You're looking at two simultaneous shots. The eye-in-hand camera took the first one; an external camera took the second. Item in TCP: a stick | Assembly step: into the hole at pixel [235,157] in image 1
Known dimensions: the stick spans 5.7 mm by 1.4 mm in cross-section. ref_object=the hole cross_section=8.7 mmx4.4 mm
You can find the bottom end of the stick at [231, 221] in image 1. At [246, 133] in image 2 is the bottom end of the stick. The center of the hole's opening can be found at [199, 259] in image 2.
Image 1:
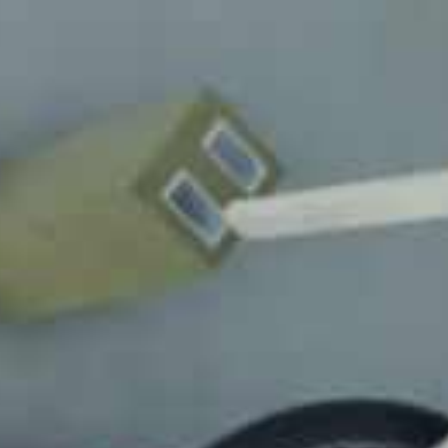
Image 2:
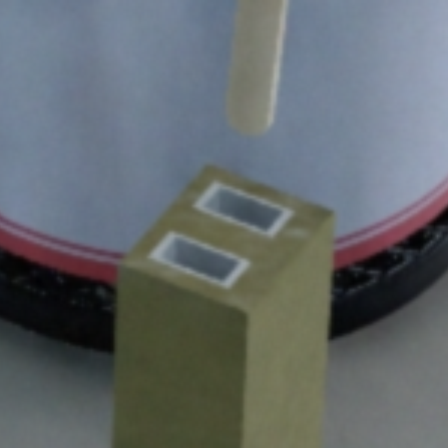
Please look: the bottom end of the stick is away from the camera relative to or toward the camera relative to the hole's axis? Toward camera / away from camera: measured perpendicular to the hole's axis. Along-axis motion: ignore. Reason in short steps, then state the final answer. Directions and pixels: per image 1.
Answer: Image 1: leading end at [231, 221], hole at [235, 157]
Image 2: leading end at [246, 133], hole at [199, 259]
Let g be the gap along the axis, d the offset away from image 1's camera, and s the offset downward in image 1
s ≈ 8.5 mm
In image 1 it looks -3.2 mm out along the axis: 0.63 g + 0.77 d - 0.02 s = -3.2
In image 2 it looks 15.0 mm out along the axis: 0.76 g - 0.33 d + 0.55 s = 15.0
Solving: g = 8.8 mm, d = -11.1 mm
Final answer: Toward
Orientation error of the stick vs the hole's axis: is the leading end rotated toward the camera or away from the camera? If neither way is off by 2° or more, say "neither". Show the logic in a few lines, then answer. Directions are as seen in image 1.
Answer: If it were straight, the stick would be seen about 38° from end-on
It's seen about 32° from end-on
Its rear end leans 38 - 32 = 6° toward the camera, so its leading end points away from the camera
Final answer: Away
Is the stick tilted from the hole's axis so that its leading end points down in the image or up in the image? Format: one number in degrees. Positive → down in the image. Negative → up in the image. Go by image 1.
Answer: -4
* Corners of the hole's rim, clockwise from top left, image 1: [223, 125], [262, 168], [247, 188], [207, 145]
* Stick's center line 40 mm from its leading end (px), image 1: [418, 196]
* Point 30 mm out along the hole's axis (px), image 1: [375, 113]
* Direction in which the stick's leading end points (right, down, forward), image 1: [-0.72, 0.08, 0.68]
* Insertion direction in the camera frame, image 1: [-0.78, 0.17, 0.61]
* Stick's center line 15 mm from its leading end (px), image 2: [259, 23]
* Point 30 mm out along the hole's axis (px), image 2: [208, 56]
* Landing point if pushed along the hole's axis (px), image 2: [244, 190]
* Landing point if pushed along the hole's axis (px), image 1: [193, 232]
